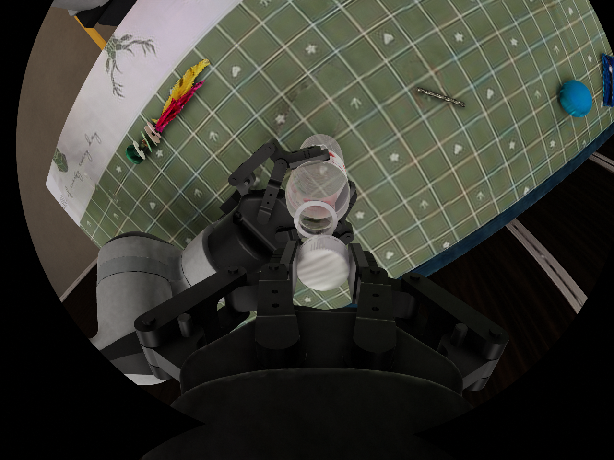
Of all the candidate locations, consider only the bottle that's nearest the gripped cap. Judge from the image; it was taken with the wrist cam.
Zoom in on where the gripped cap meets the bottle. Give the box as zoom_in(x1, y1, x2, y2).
zoom_in(270, 170, 400, 300)
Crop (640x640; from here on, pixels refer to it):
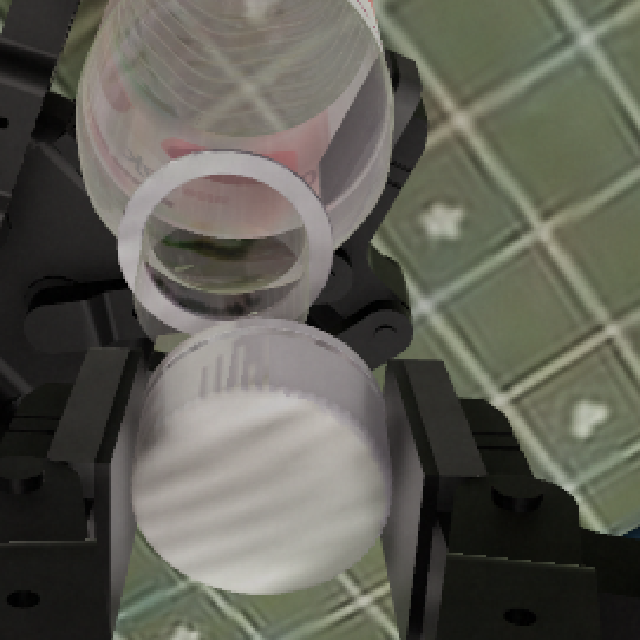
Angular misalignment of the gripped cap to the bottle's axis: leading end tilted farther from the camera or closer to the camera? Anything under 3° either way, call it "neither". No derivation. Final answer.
neither
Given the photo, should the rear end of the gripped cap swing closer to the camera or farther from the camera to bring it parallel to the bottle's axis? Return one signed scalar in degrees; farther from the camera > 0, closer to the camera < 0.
+1
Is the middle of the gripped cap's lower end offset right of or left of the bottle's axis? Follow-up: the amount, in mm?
right, 6.3 mm
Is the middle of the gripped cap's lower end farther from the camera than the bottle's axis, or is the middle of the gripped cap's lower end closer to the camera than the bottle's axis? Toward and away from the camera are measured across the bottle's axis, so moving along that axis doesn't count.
farther
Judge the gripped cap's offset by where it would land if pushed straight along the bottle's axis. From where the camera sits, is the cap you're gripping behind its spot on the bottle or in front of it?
Behind
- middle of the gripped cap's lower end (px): [263, 423]
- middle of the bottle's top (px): [225, 250]
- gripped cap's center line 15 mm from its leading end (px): [261, 496]
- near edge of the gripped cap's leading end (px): [269, 317]
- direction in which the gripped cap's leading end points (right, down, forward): [0.07, -0.49, 0.87]
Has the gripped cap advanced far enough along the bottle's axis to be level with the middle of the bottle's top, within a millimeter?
no
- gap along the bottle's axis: 42.5 mm
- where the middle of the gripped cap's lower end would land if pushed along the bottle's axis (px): [265, 261]
